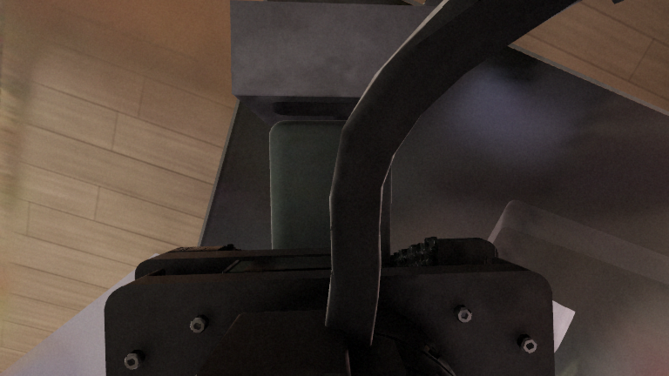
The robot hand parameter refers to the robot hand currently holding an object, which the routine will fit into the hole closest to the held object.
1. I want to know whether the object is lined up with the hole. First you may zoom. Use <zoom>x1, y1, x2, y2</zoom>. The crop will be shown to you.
<zoom>220, 20, 470, 270</zoom>
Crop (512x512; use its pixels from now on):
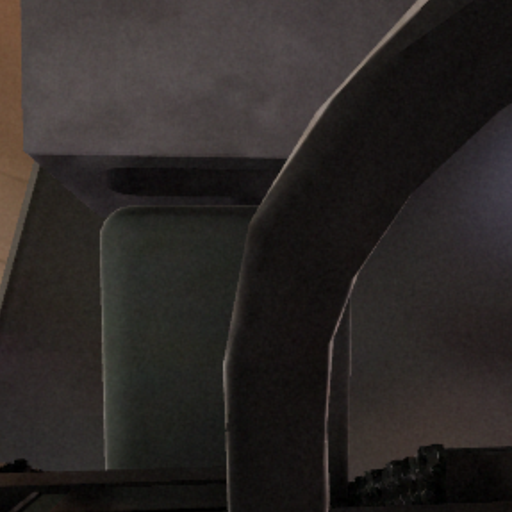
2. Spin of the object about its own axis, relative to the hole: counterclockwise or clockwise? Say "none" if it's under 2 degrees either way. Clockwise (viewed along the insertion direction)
none
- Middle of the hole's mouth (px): x=230, y=184
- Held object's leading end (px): x=226, y=209
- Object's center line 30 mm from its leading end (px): x=227, y=318
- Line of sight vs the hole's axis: 76 degrees
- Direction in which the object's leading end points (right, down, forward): [0.00, -1.00, -0.08]
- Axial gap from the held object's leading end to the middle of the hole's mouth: 7.3 mm
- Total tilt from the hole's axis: 1 degree
